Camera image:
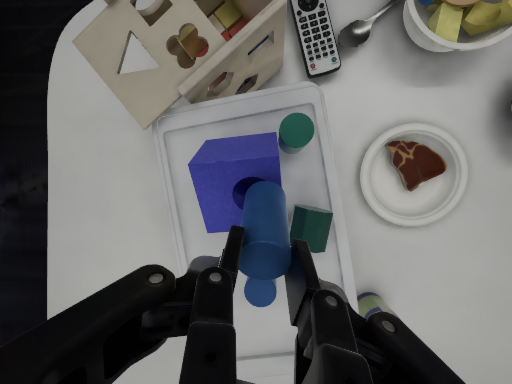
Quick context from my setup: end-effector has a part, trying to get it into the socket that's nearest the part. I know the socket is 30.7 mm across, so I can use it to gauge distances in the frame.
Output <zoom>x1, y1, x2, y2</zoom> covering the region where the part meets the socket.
<zoom>210, 150, 330, 270</zoom>
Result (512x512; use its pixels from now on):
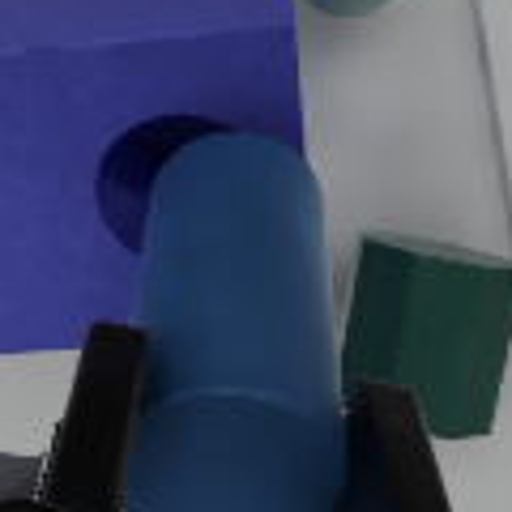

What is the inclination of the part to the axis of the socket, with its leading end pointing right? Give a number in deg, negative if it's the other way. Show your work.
Leading end at [236, 204]
50 mm back along its center line: [229, 421]
If it were straight, that would be at [233, 404]
The difference has a component of 3.4 px left
At about 7.79 px/mm, that's 3.4 / 7.79 = 0.4 mm
Its back end leans asin(0.4 / 50) = 0° that way
Answer: 0

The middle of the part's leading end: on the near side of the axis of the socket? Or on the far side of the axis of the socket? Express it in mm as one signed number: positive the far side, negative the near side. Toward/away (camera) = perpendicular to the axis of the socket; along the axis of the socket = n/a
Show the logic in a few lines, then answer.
Leading end at [236, 204], socket at [182, 194]
Gap along the axis ≈ 3.8 mm
Pushed straight in, it lands at [236, 193]
Its miss has a component of 3.5 px to the near side
Scale that way ≈ 4.97 px/mm
Offset = 3.5 / 4.97 = 0.7 mm
Answer: -0.7

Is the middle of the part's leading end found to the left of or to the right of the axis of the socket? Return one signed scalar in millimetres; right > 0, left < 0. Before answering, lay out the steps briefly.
Leading end at [236, 204], socket at [182, 194]
Gap along the axis ≈ 3.8 mm
Pushed straight in, it lands at [236, 193]
Its miss has a component of 54.1 px right
Scale that way ≈ 5.75 px/mm
Offset = 54.1 / 5.75 = 9.4 mm
Answer: +9.4

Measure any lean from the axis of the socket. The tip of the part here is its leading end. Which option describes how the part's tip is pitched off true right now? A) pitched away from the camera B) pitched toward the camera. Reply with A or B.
B

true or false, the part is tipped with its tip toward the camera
true

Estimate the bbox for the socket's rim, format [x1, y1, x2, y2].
[95, 115, 270, 266]

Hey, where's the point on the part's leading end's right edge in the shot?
[323, 210]

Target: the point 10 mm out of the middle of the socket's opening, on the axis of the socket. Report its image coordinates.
[179, 224]
